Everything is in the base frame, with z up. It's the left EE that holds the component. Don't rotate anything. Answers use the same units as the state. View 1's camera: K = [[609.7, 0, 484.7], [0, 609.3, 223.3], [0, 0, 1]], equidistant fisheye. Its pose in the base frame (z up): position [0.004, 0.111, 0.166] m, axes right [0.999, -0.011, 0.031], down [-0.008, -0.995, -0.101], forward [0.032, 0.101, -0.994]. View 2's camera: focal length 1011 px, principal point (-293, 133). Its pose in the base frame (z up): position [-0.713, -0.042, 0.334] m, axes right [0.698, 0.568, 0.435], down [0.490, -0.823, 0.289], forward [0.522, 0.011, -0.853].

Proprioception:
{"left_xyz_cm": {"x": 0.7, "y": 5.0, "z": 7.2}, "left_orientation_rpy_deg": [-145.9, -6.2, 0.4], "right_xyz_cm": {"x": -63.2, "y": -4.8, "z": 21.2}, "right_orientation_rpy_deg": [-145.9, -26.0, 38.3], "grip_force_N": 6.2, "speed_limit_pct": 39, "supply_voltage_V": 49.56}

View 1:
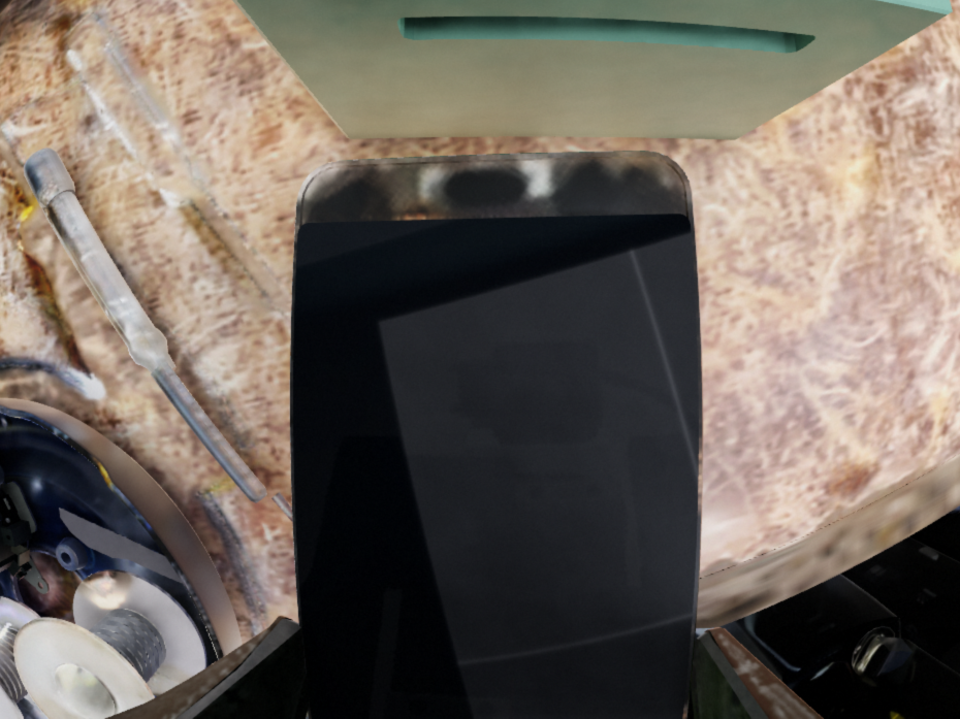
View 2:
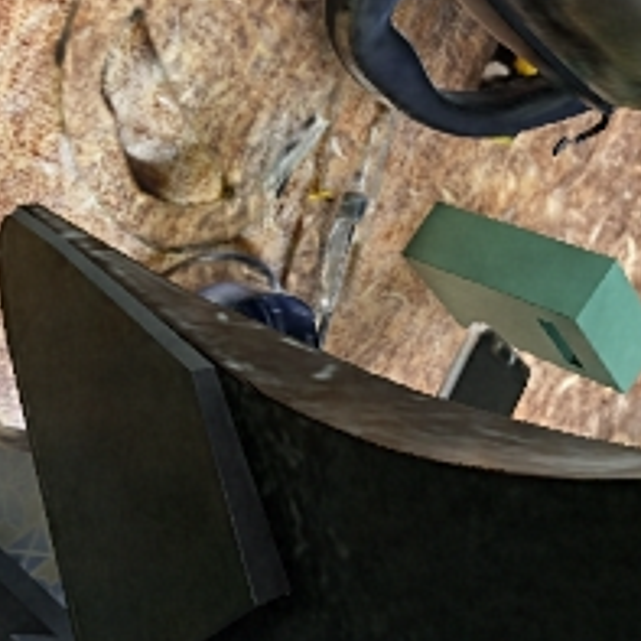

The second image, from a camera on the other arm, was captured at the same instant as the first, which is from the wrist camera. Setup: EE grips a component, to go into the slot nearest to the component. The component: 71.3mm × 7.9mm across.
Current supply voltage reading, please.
49.56 V
